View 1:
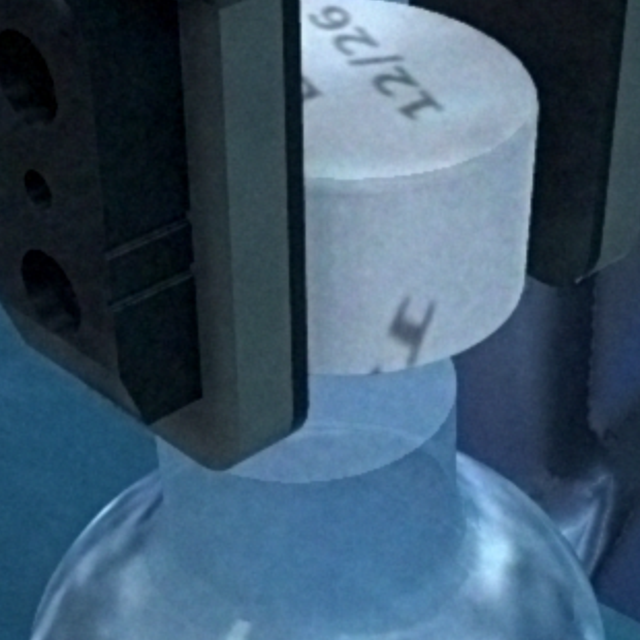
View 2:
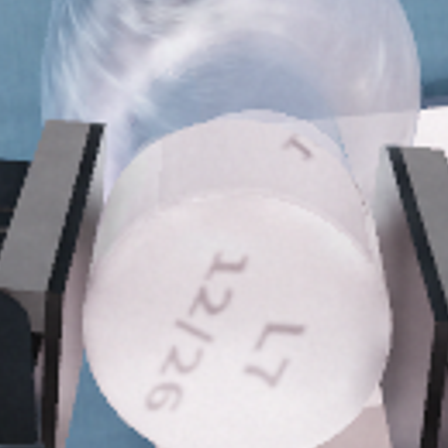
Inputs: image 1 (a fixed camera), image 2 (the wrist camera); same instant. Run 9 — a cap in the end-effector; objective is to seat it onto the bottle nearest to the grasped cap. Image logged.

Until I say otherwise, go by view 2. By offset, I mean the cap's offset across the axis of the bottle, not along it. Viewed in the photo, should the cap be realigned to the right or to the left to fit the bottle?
Right
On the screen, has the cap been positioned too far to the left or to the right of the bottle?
It has been positioned too far to the left.
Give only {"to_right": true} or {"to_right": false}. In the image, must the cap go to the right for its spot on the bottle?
{"to_right": true}
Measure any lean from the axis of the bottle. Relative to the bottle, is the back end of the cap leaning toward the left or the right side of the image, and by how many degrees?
Toward the left side, 4 degrees
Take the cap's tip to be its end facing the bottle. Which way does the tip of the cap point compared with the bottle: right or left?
Right
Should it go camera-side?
No.
